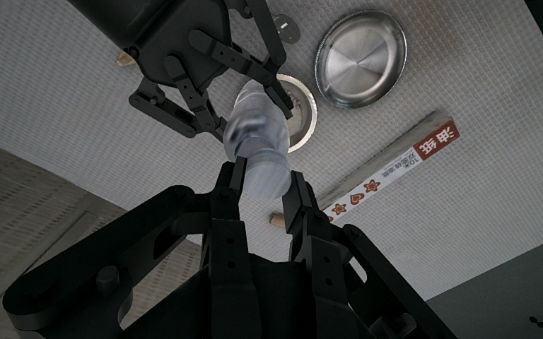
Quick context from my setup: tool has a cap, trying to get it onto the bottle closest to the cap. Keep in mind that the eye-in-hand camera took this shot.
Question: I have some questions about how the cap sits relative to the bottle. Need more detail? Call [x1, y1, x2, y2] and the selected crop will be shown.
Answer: [210, 120, 310, 220]
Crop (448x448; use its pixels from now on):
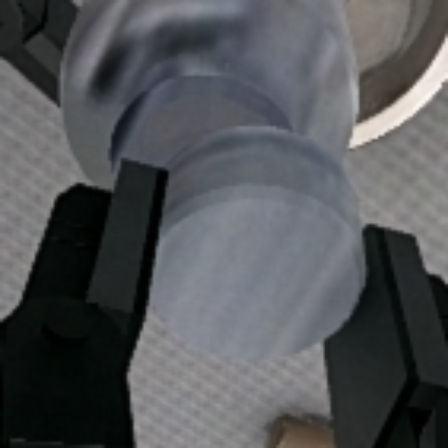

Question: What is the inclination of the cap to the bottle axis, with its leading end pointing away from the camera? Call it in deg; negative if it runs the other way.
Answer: -4

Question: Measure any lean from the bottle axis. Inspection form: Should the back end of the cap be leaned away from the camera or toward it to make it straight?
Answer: The back end should be leaned 4° toward the camera.
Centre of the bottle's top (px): [200, 202]
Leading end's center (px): [254, 214]
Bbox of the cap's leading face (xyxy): [151, 125, 358, 292]
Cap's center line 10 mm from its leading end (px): [254, 255]
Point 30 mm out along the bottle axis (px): [189, 322]
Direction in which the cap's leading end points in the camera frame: [0.00, -0.59, 0.81]
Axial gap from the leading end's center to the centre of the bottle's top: 3.6 mm
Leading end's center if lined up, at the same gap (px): [199, 215]
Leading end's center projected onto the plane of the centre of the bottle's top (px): [255, 202]
